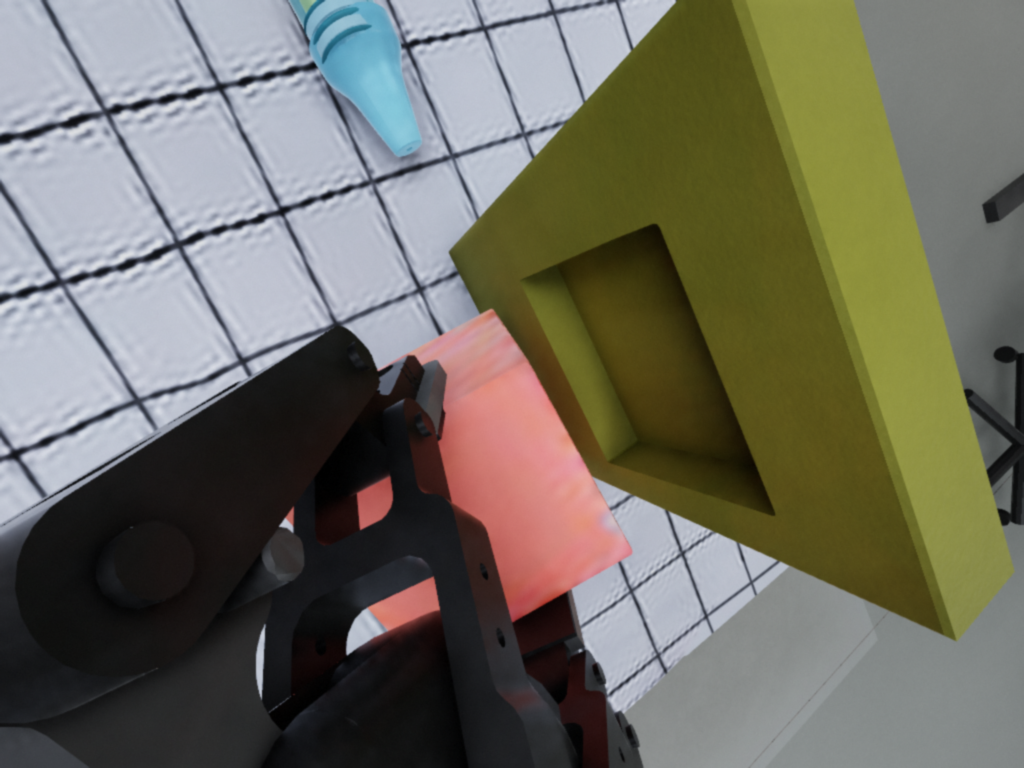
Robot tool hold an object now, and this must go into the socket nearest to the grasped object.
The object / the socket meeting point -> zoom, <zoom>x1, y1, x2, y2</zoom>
<zoom>290, 80, 880, 670</zoom>
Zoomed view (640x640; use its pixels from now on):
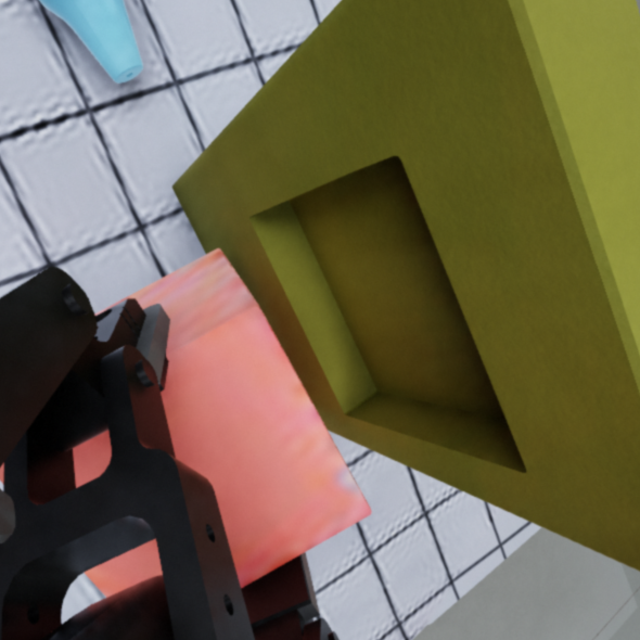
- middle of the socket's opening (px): [361, 323]
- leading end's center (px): [288, 366]
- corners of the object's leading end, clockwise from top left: [219, 247], [258, 298], [377, 520], [304, 402]
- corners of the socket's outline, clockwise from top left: [248, 217], [395, 146], [532, 483], [344, 413]
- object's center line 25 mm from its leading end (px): [218, 405]
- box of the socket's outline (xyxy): [248, 146, 532, 483]
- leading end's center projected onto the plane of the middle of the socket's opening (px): [321, 344]
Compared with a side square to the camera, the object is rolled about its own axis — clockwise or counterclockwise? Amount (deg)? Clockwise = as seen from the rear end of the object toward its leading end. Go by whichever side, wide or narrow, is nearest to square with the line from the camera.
27 degrees clockwise
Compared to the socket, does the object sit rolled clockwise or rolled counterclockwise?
clockwise
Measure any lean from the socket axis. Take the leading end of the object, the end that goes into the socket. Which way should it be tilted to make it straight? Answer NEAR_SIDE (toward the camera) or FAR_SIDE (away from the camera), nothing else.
FAR_SIDE
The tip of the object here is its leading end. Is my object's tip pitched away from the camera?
No.
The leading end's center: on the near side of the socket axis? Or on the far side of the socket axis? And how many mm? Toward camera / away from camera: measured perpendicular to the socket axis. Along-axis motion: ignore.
29.2 mm to the far side
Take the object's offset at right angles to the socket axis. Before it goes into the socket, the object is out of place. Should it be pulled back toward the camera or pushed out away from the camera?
Pulled back
